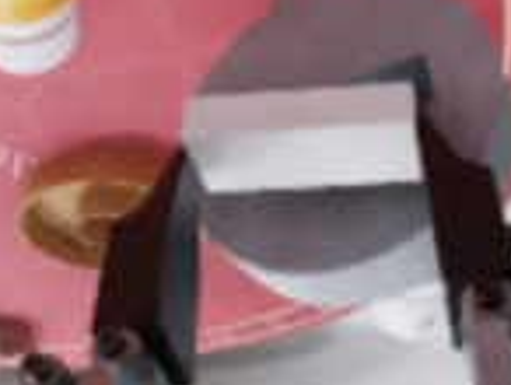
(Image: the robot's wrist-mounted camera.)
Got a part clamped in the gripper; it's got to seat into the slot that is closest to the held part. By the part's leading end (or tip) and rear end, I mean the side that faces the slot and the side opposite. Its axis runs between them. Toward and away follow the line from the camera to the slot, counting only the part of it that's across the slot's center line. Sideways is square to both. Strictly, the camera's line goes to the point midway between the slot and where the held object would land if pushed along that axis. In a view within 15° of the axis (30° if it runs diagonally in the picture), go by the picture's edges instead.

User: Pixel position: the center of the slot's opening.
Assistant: (328, 109)
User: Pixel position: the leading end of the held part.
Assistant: (314, 168)
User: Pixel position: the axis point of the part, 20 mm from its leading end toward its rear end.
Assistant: (297, 115)
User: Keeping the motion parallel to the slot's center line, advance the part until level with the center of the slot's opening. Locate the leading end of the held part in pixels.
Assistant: (325, 181)
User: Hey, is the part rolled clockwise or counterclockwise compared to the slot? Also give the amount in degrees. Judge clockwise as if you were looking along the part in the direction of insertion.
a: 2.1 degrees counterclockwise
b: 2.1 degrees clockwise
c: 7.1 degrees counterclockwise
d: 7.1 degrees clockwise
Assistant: d
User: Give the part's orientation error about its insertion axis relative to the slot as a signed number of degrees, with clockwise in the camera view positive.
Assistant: 7.1°
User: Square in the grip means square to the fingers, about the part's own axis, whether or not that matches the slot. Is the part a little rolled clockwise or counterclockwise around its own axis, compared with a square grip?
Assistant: clockwise
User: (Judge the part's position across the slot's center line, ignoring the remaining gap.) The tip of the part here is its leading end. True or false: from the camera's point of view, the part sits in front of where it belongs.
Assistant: True
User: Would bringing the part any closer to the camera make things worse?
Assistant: Yes
